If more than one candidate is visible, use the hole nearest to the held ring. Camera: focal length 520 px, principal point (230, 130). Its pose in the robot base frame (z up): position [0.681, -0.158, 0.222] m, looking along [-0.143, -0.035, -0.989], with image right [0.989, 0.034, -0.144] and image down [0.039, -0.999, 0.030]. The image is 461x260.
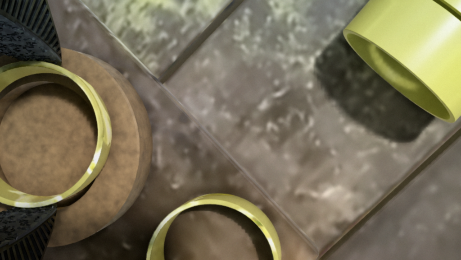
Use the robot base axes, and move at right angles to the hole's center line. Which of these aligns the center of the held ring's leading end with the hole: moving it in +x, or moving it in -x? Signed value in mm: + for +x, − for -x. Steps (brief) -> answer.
Move down in the image ≈ 4.7 mm, along [0.14, -0.99, 0.00]
Move away from the camera ≈ 5.7 mm, along [-0.99, -0.14, 0.00]
x: 4.7 × 0.14 + 5.7 × -0.99 = -5.0 mm
Answer: -5.0
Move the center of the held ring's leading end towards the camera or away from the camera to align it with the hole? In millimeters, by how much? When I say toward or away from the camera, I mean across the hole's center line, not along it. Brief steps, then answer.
Leading end at (46, 134), hole at (41, 146)
Gap along the axis ≈ 6.4 mm
Pushed straight in, it lands at (53, 133)
Its miss has a component of 13.4 px towards the camera
Scale that way ≈ 2.32 px/mm
Offset = 13.4 / 2.32 = 5.8 mm
Answer: Away, 5.8 mm
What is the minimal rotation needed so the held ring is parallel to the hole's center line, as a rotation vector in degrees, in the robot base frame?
[3, -12, 0]
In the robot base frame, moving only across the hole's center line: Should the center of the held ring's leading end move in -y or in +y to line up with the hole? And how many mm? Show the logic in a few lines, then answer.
Move down in the image ≈ 4.7 mm, along [0.14, -0.99, 0.00]
Move away from the camera ≈ 5.7 mm, along [-0.99, -0.14, 0.00]
y: 4.7 × -0.99 + 5.7 × -0.14 = -5.5 mm
Answer: -y, 5.5 mm
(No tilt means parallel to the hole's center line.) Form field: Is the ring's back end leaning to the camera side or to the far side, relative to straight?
The back end leans 13° to the camera side.
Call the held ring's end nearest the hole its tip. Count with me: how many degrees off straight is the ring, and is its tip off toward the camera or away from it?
13 degrees, away from the camera.
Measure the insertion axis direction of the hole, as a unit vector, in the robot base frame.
[0.00, 0.00, -1.00]
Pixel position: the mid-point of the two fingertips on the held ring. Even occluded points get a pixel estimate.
(50, 134)
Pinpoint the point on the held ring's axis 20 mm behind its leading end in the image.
(30, 133)
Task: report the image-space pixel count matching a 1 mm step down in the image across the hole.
2.5
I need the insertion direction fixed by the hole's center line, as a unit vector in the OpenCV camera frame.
[0.14, -0.03, 0.99]
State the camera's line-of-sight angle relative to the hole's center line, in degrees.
28 degrees
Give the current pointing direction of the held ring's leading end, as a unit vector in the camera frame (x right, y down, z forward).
[-0.07, 0.02, 1.00]
